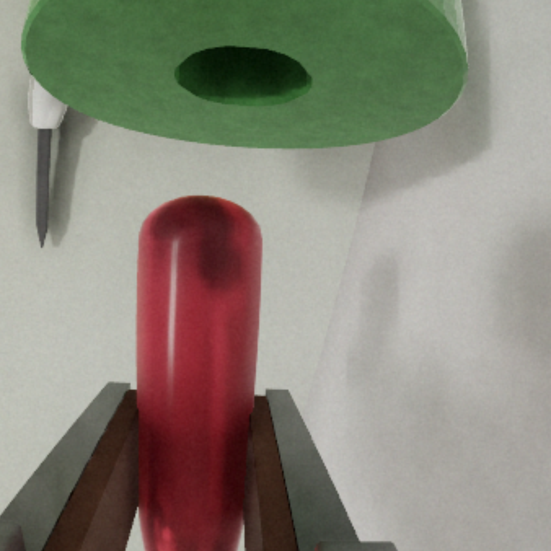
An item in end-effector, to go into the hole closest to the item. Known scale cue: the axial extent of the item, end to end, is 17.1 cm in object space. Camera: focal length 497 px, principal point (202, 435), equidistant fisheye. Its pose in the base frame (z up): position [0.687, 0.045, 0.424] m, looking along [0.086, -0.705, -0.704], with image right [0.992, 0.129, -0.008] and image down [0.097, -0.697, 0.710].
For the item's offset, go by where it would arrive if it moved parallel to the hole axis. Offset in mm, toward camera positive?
2 mm
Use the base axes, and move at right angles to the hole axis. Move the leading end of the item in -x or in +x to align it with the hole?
+x
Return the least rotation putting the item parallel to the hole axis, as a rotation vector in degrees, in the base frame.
[-3, -1, -2]
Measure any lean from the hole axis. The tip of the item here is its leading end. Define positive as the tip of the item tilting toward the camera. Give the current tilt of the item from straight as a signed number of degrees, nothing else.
3
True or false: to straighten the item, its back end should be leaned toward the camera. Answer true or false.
true
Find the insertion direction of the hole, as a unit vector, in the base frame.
[-0.04, 0.85, -0.53]
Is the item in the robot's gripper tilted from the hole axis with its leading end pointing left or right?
Left
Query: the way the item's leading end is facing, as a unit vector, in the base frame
[-0.08, 0.87, -0.48]
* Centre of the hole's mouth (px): (243, 79)
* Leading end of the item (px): (202, 196)
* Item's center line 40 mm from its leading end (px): (192, 462)
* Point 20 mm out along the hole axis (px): (235, 195)
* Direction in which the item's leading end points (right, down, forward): [0.04, -0.96, -0.28]
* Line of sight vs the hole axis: 62 deg
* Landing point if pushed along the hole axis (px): (212, 71)
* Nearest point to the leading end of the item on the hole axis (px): (235, 202)
